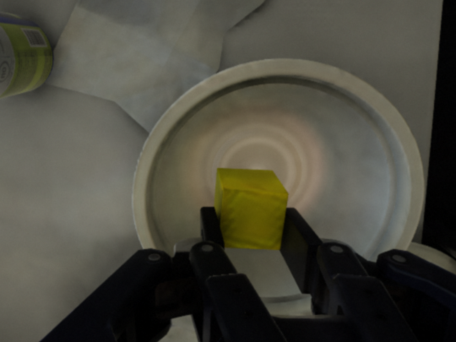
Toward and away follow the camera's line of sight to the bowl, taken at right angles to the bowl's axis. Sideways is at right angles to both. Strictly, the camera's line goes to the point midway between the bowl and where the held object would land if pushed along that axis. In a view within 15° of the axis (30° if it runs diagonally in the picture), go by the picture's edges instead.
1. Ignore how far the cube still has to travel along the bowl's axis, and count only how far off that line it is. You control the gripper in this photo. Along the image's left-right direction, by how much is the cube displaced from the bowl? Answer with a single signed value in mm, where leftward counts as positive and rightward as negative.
+13.3 mm
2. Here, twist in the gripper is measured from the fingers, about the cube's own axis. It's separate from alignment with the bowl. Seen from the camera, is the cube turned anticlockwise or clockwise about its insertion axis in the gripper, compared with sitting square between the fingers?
Clockwise
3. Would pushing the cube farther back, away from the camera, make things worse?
No
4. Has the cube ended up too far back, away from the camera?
No
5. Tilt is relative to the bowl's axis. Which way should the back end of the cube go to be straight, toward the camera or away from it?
Toward the camera, by 2.1°.
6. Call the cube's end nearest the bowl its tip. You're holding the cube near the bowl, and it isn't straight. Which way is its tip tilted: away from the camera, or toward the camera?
toward
